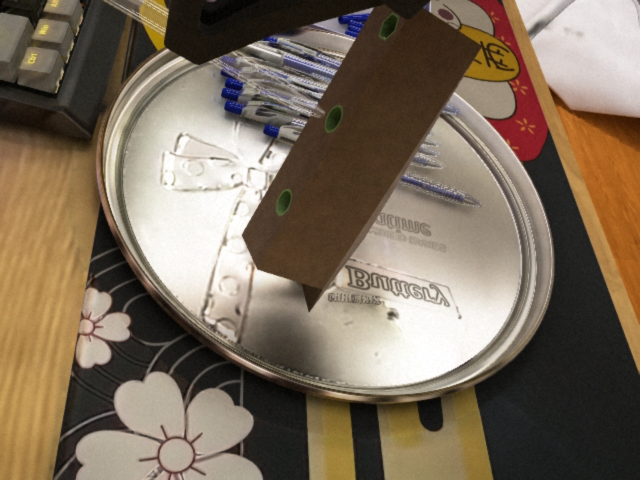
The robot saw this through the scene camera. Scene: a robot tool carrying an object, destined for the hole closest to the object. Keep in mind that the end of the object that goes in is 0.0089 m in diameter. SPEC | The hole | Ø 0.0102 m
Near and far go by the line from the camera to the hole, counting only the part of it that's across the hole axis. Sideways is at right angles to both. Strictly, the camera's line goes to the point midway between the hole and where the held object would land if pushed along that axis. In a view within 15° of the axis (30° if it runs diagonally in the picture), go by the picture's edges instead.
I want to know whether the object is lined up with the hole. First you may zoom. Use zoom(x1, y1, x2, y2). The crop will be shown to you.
zoom(250, 70, 370, 190)
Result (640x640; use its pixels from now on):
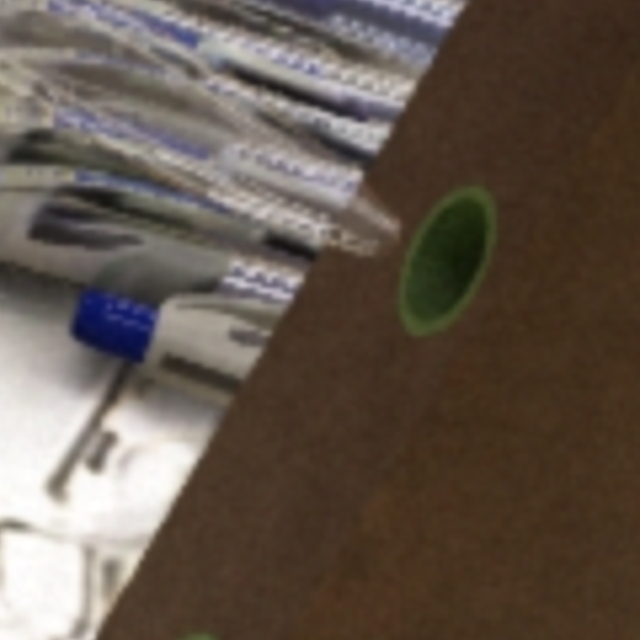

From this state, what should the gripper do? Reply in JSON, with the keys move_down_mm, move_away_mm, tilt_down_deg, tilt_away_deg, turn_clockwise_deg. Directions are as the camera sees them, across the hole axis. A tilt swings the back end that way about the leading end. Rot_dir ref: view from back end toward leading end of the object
{"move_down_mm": -0.4, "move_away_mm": 2.4, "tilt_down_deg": 4, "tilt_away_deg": -1, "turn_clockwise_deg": 0}

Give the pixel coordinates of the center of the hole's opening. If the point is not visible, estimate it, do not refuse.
(446, 260)

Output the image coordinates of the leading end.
(386, 238)

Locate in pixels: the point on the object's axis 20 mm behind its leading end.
(172, 112)

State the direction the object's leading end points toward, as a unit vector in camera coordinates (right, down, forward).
[0.77, 0.36, 0.53]

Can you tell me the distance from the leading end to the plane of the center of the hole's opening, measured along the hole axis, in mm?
6.8

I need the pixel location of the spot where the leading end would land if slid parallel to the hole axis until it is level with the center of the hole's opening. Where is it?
(458, 272)

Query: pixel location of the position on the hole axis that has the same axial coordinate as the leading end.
(375, 226)
